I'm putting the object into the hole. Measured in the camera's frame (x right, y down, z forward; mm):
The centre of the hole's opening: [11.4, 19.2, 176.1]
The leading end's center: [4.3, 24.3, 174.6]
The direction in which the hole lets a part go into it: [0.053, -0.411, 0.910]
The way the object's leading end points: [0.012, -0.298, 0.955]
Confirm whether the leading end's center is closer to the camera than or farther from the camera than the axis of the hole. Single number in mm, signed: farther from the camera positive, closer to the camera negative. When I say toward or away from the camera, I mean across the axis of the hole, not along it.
+4.1
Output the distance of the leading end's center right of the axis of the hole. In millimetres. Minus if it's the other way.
-6.9
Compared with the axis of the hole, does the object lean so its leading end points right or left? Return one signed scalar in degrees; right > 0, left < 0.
-2
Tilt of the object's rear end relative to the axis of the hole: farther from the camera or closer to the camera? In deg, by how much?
Closer, 7°
